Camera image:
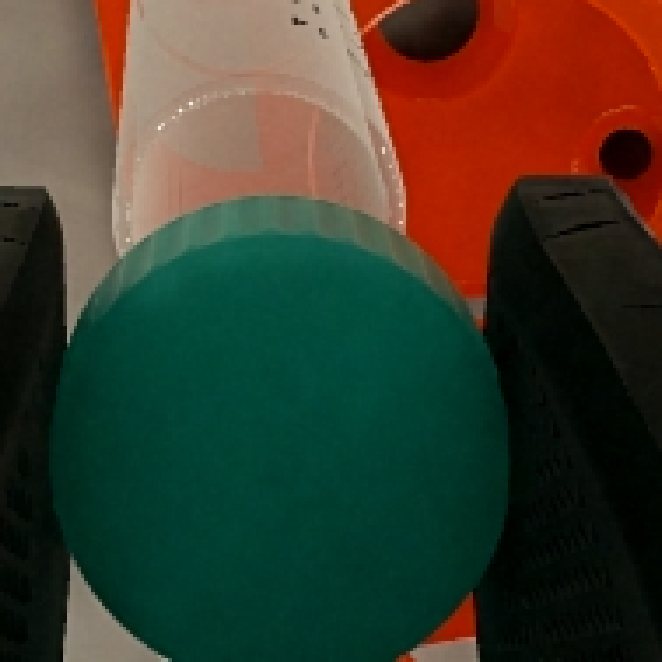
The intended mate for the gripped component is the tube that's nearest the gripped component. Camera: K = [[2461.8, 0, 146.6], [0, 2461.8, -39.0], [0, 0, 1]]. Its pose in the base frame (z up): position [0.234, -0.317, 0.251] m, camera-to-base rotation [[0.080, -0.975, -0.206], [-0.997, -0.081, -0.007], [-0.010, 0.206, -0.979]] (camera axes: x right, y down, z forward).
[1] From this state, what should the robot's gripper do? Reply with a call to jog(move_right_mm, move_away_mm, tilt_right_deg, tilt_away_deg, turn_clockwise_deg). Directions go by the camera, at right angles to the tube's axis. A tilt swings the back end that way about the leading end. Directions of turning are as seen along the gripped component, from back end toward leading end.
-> jog(0.2, -3.7, 0, 9, 0)
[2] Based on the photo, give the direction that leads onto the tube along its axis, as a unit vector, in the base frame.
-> [0.00, 0.00, -1.00]
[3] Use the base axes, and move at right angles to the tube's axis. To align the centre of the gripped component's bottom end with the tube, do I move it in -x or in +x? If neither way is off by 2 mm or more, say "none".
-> +x
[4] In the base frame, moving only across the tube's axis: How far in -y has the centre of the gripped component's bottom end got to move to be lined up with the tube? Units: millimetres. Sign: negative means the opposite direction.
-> -0.5
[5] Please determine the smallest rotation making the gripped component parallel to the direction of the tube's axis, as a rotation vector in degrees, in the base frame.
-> [2, -8, 0]
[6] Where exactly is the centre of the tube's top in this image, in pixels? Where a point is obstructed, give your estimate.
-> [259, 216]
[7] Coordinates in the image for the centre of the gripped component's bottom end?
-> [276, 410]
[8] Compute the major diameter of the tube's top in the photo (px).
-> 297 px
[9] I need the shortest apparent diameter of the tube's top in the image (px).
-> 283 px
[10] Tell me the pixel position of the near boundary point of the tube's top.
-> [243, 72]
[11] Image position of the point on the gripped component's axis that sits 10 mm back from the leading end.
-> [280, 463]
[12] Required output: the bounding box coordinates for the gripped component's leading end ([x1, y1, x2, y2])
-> [56, 192, 496, 625]
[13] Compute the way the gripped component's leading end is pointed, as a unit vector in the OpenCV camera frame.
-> [0.03, -0.06, 1.00]
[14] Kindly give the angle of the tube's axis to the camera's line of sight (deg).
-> 18°
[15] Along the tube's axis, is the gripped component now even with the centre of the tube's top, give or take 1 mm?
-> No
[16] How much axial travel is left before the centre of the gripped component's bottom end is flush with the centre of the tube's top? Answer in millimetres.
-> 19.4 mm
